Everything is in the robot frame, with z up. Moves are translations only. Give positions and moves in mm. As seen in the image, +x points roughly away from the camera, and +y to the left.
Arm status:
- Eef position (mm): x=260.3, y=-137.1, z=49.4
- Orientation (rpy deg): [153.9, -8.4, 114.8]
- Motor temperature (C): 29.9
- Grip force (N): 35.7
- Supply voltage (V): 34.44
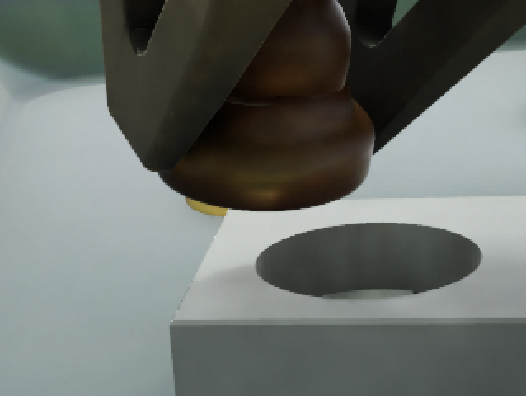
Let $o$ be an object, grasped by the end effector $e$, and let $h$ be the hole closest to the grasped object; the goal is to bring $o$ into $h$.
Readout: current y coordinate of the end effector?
-137.1
